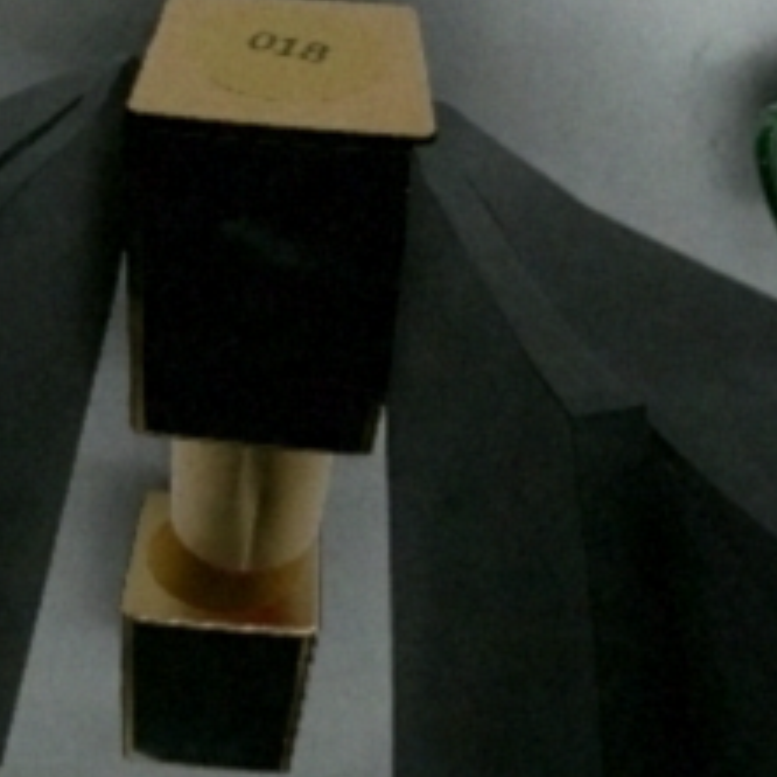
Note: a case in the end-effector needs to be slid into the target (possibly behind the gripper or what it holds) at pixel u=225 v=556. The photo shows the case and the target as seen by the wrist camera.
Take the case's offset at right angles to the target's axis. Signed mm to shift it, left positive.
2 mm

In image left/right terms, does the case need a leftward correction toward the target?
Yes

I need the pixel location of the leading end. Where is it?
(243, 536)

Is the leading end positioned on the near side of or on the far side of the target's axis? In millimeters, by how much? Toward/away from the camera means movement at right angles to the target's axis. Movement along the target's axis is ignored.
0 mm

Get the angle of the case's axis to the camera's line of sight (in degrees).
34.4°

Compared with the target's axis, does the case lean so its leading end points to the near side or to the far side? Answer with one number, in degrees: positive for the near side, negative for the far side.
-9.3

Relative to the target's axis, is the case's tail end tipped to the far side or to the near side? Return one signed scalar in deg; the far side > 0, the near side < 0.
-9.3

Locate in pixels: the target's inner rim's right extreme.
(304, 561)

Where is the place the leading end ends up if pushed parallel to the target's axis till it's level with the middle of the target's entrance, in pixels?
(241, 560)

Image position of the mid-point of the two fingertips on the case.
(286, 65)

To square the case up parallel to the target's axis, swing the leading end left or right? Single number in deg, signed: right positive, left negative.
0.0

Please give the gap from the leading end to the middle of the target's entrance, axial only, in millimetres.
5 mm
